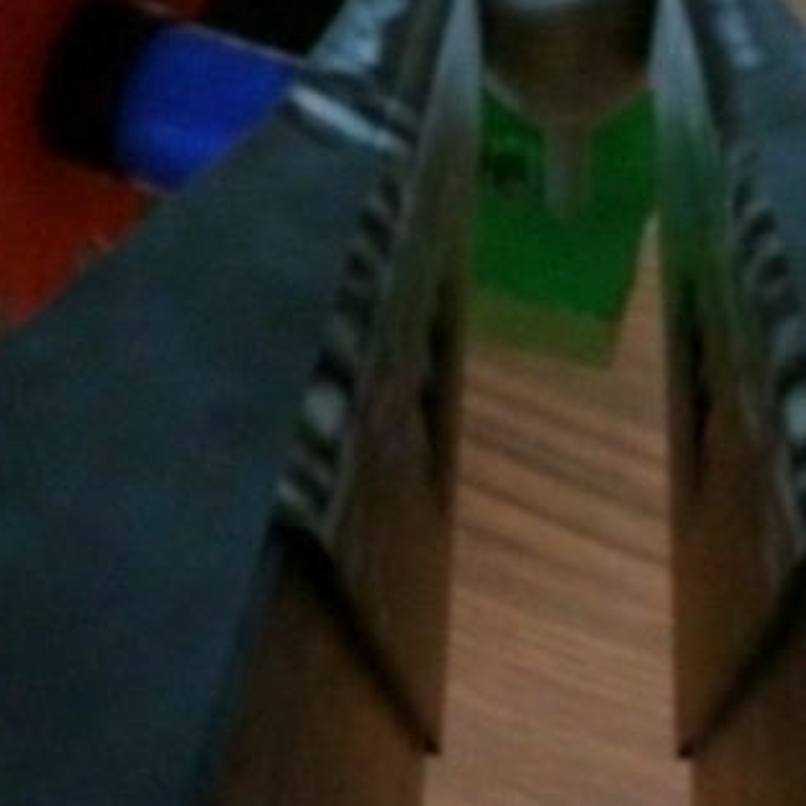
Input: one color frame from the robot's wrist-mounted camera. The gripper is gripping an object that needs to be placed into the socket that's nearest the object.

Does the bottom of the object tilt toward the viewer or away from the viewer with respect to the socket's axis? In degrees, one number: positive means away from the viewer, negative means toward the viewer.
-6
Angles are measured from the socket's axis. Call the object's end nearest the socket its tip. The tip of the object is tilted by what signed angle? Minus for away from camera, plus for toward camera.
+6°
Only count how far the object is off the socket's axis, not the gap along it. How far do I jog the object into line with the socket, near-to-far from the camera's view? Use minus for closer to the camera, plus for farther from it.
+6.4 mm
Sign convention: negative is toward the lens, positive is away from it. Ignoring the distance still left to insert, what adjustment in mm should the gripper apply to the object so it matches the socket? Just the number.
6.4
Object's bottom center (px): (566, 212)
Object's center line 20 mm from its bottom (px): (566, 124)
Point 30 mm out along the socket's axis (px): (497, 56)
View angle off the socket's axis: 21 degrees
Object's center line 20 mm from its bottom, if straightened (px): (566, 144)
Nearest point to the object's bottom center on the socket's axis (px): (508, 159)
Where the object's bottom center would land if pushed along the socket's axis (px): (565, 222)
